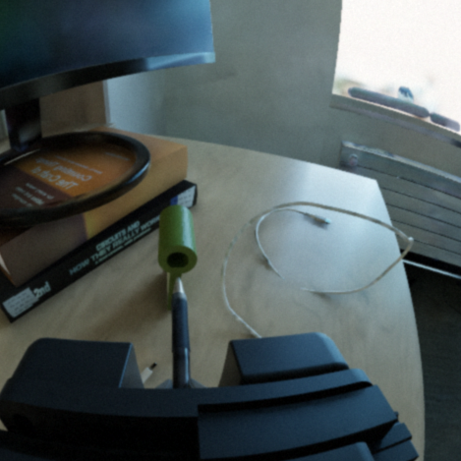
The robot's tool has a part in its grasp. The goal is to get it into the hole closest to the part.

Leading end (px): (178, 278)
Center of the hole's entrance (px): (177, 260)
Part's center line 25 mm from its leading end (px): (178, 306)
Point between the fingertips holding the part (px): (179, 385)
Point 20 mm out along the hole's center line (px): (178, 281)
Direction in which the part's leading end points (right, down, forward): [-0.01, -0.63, 0.77]
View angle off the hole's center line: 43°
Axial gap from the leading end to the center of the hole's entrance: 7.8 mm
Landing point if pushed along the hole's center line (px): (177, 270)

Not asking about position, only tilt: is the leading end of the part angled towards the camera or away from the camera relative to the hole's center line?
Towards

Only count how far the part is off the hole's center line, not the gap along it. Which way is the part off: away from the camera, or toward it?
away

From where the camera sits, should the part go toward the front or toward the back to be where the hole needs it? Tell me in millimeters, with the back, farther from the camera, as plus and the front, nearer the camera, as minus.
-9.9 mm
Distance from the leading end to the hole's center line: 9.9 mm
